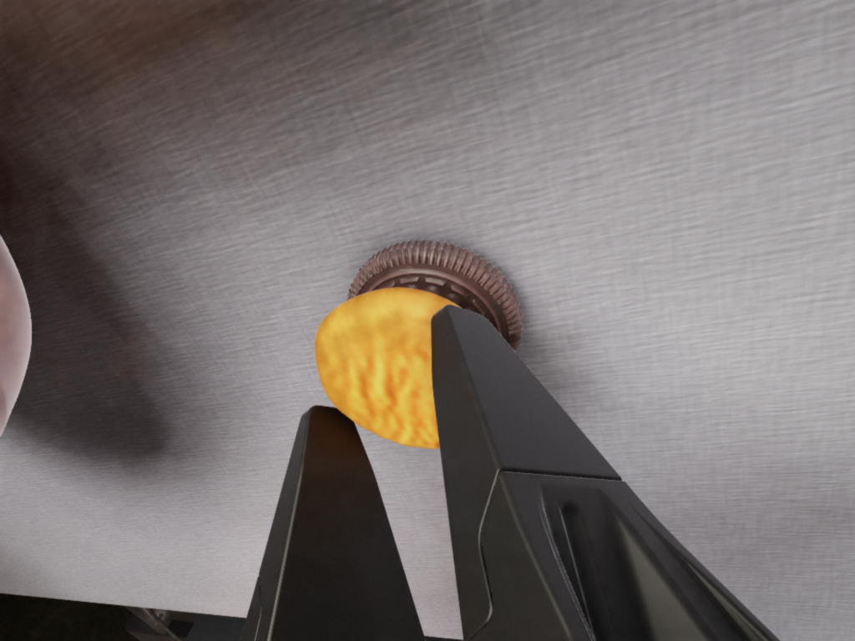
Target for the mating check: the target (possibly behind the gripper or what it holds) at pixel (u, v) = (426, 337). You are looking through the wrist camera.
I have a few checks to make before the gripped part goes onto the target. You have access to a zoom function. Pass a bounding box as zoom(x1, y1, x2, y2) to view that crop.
zoom(220, 200, 520, 500)
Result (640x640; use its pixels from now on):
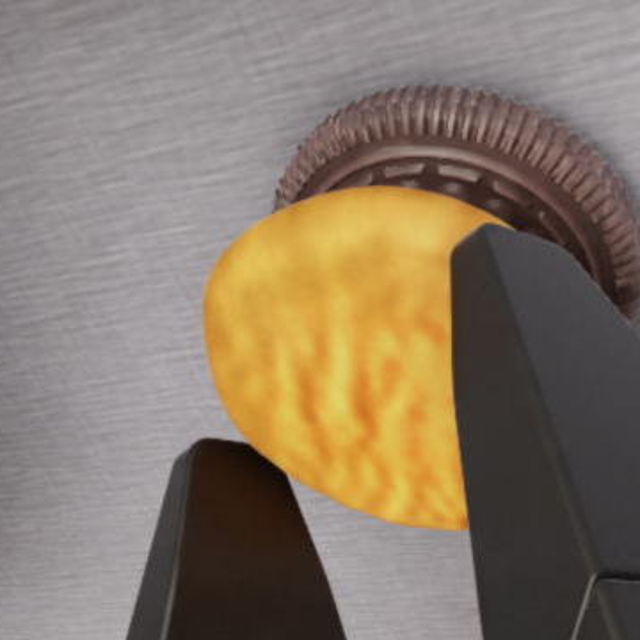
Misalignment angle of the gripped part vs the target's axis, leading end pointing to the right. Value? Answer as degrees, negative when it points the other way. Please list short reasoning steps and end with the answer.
Leading end at (419, 355)
10 mm back along its center line: (390, 427)
If it were straight, that would be at (393, 427)
The difference has a component of 2.3 px to the left
At about 10.52 px/mm, that's 2.3 / 10.52 = 0.2 mm
Its rear end leans asin(0.2 / 10) = 1° that way, so its leading end points to the right
Answer: 1
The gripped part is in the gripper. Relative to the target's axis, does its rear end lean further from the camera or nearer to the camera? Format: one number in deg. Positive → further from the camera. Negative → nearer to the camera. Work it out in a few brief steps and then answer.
Leading end at (419, 355)
10 mm back along its center line: (390, 427)
If it were straight, that would be at (393, 427)
The difference has a component of 0.6 px further from the camera
At about 6.77 px/mm, that's 0.6 / 6.77 = 0.1 mm
Its rear end leans asin(0.1 / 10) = 1° that way, so its leading end points nearer to the camera
Answer: 1
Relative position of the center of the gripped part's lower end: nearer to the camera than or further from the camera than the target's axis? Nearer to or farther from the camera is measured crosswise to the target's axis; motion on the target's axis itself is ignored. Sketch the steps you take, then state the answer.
Leading end at (419, 355), target at (440, 292)
Gap along the axis ≈ 15.1 mm
Pushed straight on, it lands at (452, 261)
Its miss has a component of 33.5 px nearer to the camera
Scale that way ≈ 6.54 px/mm
Offset = 33.5 / 6.54 = 5.1 mm
Answer: nearer
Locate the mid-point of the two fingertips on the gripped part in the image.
(348, 365)
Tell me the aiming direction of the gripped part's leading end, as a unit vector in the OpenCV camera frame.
[0.26, -0.62, 0.74]
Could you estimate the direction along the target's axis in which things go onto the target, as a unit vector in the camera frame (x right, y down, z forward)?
[0.23, -0.63, 0.74]
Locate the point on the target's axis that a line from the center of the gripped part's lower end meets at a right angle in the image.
(406, 386)
